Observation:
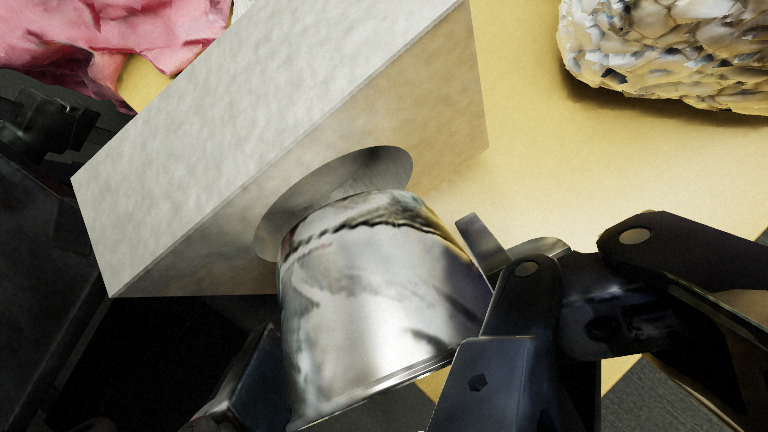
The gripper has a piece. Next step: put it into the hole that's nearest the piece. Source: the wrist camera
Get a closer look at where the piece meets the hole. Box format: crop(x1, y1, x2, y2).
crop(180, 0, 550, 370)
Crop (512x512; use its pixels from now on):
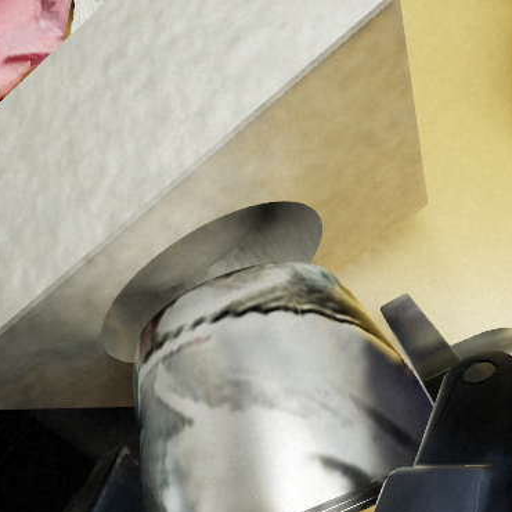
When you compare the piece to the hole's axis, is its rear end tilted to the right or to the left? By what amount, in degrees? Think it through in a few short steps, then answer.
Leading end at [239, 319]
50 mm back along its center line: [309, 501]
If it were straight, that would be at [344, 482]
The difference has a component of 39.5 px to the left
At about 4.25 px/mm, that's 39.5 / 4.25 = 9.3 mm
Its rear end leans asin(9.3 / 50) = 11° that way, so its leading end points to the right
=> 11 degrees left
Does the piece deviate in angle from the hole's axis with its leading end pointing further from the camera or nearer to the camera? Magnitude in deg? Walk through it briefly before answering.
If it were straight, the piece would be seen about 69° from end-on
It's seen about 66° from end-on
Its rear end leans 69 - 66 = 3° nearer to the camera, so its leading end points further from the camera
=> 3 degrees further
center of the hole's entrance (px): [220, 290]
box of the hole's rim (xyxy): [101, 201, 322, 362]
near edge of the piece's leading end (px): [212, 274]
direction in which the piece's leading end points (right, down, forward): [-0.36, -0.83, 0.42]
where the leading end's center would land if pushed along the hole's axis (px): [220, 290]
